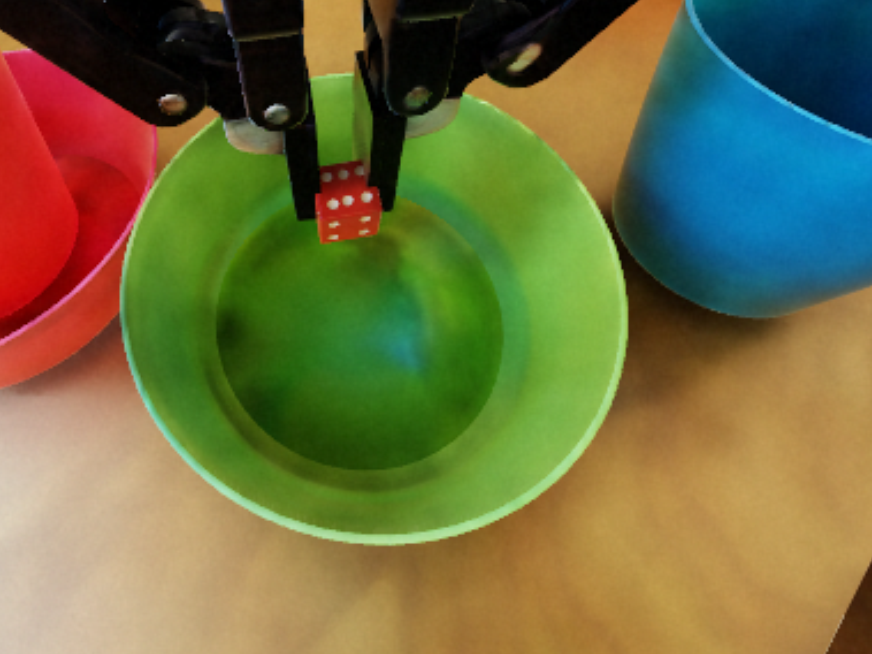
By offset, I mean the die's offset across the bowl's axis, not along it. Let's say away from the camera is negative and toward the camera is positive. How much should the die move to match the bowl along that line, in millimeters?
+6.5 mm

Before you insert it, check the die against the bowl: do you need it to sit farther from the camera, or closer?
Closer

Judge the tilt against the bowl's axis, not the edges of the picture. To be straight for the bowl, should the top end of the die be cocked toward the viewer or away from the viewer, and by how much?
Away from the viewer, 7°

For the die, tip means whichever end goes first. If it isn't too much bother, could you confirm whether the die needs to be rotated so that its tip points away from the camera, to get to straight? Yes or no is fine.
No

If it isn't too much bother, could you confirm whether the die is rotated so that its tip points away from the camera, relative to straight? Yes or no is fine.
Yes

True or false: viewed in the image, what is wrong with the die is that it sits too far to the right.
False

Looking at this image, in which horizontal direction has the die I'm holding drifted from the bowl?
To the left.
